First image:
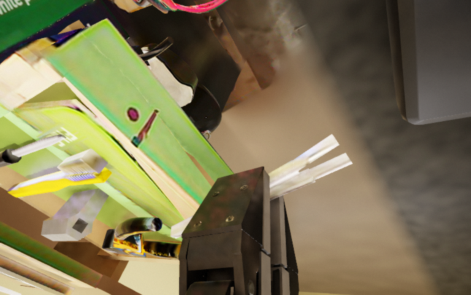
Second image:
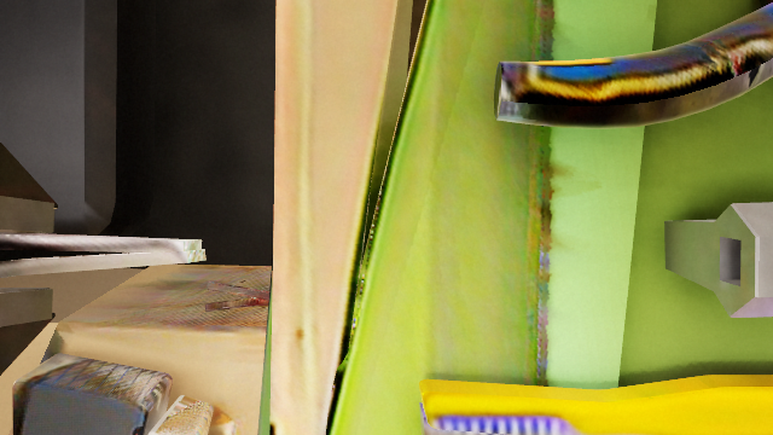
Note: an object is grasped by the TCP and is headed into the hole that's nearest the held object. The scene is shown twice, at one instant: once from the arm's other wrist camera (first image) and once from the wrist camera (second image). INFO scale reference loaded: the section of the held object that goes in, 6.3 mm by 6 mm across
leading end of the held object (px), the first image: (173, 232)
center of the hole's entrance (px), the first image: (80, 225)
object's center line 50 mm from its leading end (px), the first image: (250, 196)
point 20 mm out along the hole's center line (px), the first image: (94, 224)
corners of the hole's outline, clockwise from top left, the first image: (79, 217), (88, 223), (81, 233), (71, 227)
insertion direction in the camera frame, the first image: [-0.84, 0.20, 0.51]
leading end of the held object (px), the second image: (196, 251)
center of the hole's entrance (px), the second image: (729, 260)
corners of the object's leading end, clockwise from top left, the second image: (186, 241), (205, 239), (206, 260), (187, 263)
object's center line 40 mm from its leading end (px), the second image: (16, 256)
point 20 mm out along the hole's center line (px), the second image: (626, 263)
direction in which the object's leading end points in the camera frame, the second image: [0.95, -0.04, -0.31]
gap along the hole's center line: 100 mm
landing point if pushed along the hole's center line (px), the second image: (744, 237)
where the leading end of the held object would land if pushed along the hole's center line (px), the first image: (81, 235)

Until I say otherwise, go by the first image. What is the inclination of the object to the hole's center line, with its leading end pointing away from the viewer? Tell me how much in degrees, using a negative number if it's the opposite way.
-9

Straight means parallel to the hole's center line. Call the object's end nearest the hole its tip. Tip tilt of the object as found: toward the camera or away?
As found, the tip is tilted 9° toward the camera.

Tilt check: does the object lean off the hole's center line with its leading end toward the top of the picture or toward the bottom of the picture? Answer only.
down

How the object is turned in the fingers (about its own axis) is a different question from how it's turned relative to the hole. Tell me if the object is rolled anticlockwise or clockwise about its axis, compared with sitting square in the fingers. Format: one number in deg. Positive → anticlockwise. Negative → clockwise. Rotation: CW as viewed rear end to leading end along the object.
-4

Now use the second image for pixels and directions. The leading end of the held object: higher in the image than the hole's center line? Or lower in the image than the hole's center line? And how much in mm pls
higher, 4 mm

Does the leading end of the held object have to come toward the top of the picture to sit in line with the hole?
no

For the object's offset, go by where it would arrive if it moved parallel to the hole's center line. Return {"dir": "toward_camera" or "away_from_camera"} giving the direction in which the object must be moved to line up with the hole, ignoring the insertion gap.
{"dir": "away_from_camera"}

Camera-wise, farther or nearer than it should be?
Nearer
